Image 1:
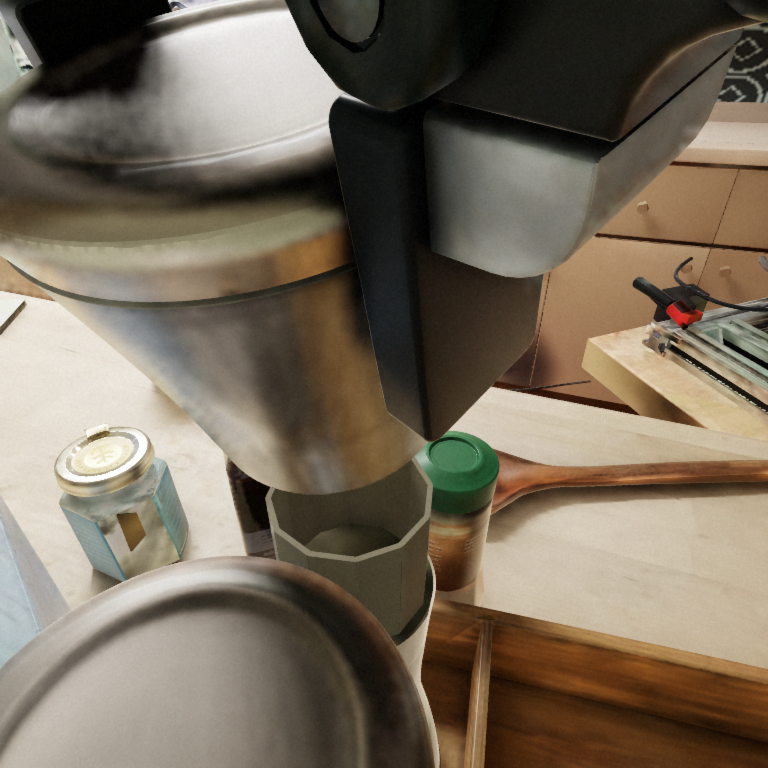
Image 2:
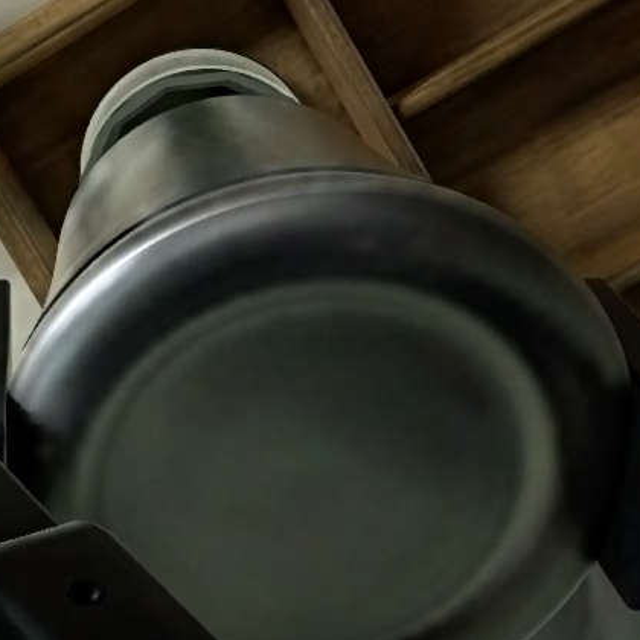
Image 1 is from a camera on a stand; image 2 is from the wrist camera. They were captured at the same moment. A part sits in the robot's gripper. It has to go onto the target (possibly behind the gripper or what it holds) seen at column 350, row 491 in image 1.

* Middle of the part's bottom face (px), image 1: [330, 390]
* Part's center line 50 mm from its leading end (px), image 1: [257, 155]
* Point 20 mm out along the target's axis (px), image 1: [347, 431]
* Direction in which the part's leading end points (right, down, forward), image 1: [0.12, 0.63, 0.77]
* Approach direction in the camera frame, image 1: [0.00, 0.83, 0.56]
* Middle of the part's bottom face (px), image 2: [230, 262]
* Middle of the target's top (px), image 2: [207, 203]
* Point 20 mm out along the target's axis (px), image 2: [209, 210]
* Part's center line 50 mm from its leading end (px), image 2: [294, 437]
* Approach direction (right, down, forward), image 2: [0.13, -0.17, 0.98]
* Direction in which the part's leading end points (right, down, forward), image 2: [0.01, -0.45, 0.90]
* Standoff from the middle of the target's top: 36 mm
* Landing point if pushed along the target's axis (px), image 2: [223, 240]
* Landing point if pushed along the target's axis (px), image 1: [339, 510]
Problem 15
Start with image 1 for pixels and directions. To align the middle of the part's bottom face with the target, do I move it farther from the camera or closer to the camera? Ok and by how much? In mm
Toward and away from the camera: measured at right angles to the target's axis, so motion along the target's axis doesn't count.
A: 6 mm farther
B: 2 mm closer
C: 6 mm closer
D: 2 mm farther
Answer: A
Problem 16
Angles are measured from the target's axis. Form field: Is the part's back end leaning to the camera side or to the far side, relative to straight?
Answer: The back end leans 16° to the camera side.
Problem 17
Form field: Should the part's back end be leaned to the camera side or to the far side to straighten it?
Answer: The back end should be leaned 16° to the far side.
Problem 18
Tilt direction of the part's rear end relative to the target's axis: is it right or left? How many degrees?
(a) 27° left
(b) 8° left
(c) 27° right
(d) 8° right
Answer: b
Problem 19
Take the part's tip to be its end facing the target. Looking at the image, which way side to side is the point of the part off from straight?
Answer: Right
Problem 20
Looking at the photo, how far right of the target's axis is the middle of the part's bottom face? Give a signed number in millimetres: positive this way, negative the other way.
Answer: -3
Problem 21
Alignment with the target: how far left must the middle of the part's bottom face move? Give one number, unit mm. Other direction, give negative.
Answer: -3
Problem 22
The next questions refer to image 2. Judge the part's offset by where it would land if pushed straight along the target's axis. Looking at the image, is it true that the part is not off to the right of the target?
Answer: No
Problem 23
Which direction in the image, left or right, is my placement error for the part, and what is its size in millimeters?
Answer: Right, 3 mm
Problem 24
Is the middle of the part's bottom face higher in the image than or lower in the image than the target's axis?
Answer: Lower
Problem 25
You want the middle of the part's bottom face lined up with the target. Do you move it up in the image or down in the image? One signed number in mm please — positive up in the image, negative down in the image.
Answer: 6
